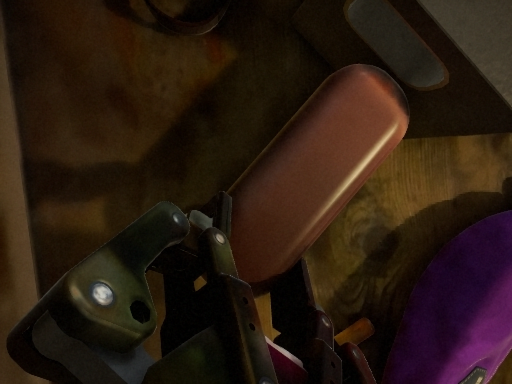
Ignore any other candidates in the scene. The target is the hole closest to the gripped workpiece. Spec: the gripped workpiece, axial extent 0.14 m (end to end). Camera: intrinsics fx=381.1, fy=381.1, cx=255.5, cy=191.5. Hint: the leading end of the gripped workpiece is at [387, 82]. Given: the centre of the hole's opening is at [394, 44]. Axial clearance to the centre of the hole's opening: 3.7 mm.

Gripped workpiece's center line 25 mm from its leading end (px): [356, 117]
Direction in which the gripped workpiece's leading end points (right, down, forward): [0.66, -0.75, 0.05]
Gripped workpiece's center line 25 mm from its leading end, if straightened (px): [356, 117]
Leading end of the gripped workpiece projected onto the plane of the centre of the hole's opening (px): [391, 76]
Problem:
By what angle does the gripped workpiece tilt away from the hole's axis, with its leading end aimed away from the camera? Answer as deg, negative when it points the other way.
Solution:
1
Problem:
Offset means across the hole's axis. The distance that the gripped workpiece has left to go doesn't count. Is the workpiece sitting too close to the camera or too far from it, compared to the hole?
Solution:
Too far
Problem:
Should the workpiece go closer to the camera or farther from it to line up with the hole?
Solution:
Closer
